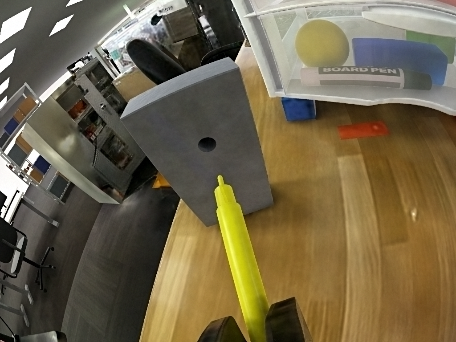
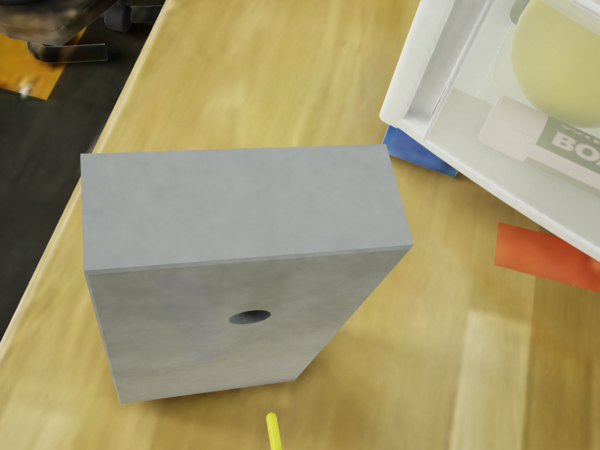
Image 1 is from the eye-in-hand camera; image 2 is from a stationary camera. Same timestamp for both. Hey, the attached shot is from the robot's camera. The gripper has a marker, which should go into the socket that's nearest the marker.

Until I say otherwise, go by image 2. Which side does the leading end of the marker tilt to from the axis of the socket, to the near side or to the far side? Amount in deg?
1 degree to the near side
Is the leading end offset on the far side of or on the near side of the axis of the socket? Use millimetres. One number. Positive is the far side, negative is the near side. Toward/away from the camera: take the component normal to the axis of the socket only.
4.2
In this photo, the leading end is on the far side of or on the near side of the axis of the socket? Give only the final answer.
Far side
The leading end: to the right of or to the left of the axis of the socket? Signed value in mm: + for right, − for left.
1.6
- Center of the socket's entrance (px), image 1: (207, 144)
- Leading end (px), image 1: (219, 175)
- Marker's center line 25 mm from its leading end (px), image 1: (230, 217)
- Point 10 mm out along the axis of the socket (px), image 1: (209, 155)
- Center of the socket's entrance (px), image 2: (249, 317)
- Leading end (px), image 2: (270, 412)
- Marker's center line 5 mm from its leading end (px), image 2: (274, 434)
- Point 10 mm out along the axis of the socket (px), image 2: (255, 356)
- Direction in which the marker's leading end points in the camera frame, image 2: [-0.19, -0.90, 0.40]
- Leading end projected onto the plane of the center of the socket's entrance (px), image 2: (256, 321)
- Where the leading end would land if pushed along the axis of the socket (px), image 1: (213, 148)
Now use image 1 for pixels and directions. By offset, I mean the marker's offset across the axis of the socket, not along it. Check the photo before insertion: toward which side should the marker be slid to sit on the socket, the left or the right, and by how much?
The left, 3.0 mm
